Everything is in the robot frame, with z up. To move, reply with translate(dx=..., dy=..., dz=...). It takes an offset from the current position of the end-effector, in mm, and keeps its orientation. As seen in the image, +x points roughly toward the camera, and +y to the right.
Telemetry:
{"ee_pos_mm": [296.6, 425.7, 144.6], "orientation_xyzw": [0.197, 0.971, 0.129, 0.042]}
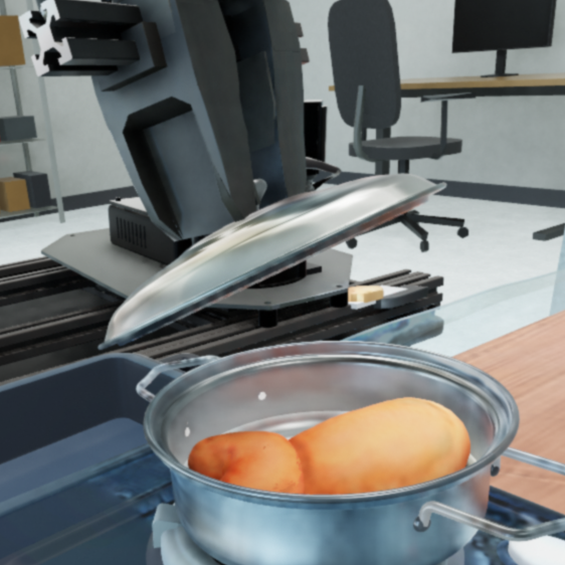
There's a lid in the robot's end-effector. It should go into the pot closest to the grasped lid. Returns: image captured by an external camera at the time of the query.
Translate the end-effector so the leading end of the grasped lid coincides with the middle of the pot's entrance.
translate(dx=-1.3, dy=13.8, dz=-36.6)
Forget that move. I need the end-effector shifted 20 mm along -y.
translate(dx=0.0, dy=-20.0, dz=0.0)
